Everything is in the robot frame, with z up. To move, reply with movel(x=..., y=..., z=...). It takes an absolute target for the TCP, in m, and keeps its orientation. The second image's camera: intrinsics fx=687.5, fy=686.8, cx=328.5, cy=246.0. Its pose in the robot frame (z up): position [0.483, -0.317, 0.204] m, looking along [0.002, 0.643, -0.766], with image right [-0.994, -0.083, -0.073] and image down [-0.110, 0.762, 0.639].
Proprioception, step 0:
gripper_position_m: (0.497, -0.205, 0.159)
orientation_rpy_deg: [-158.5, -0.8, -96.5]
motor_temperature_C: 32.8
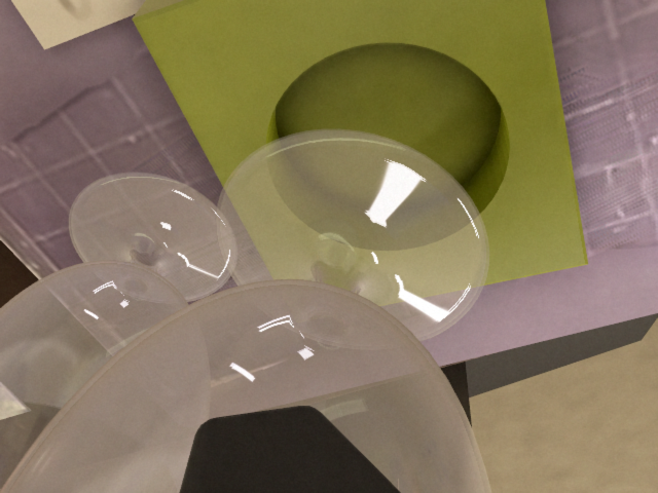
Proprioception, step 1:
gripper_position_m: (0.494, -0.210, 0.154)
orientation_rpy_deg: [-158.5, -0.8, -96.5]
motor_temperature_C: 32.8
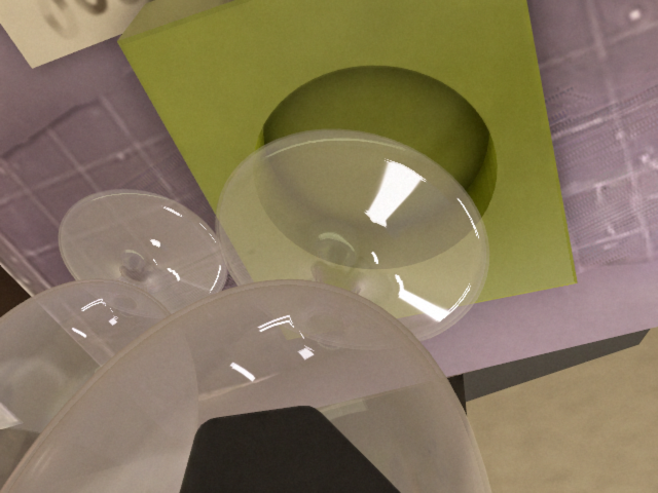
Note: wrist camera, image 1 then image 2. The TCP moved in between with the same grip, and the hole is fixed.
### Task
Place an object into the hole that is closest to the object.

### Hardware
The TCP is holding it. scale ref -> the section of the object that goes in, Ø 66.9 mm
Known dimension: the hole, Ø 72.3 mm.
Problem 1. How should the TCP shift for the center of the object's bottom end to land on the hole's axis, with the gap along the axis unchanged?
movel(x=0.488, y=-0.202, z=0.154)
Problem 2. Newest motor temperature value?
32.8 C
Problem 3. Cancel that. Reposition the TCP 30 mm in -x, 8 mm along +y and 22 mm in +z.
movel(x=0.464, y=-0.202, z=0.176)
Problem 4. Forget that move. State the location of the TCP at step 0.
(0.497, -0.205, 0.159)
